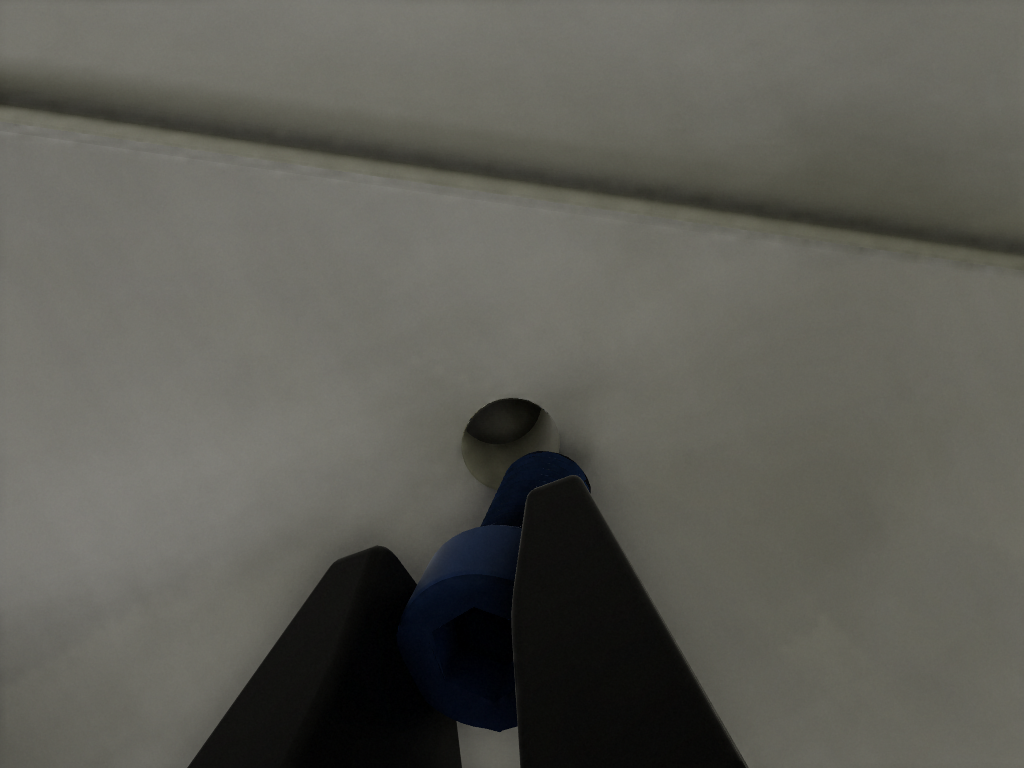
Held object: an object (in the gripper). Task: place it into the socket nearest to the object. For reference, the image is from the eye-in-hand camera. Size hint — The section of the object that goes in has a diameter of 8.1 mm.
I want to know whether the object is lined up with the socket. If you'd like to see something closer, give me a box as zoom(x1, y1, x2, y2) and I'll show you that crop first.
zoom(330, 330, 720, 720)
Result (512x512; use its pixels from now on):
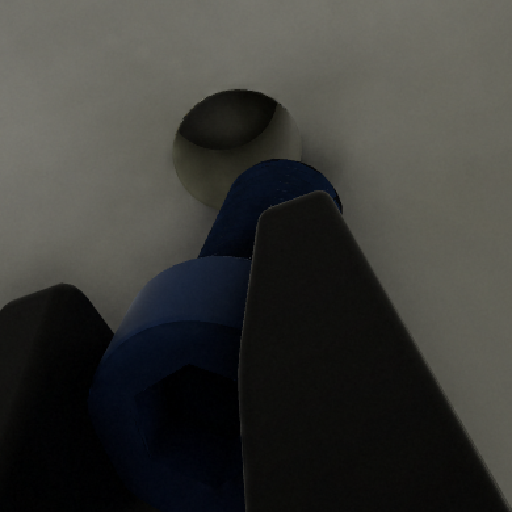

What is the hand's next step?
Swing the object's back end 16.3 degrees right, pivoting on its leading end. Move the object 1.9 mm left and 4.0 mm closer to the camera. Then slide it straight in.
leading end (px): (284, 209)
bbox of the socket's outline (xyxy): [174, 90, 300, 210]
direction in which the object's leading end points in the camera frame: [0.18, -0.33, 0.93]
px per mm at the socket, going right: 14.1
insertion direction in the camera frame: [-0.09, -0.27, 0.96]
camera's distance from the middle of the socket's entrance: 11.1 cm
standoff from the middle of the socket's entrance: 3.3 mm
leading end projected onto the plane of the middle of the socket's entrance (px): (279, 193)
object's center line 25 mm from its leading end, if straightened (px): (341, 374)
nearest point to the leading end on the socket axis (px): (242, 167)
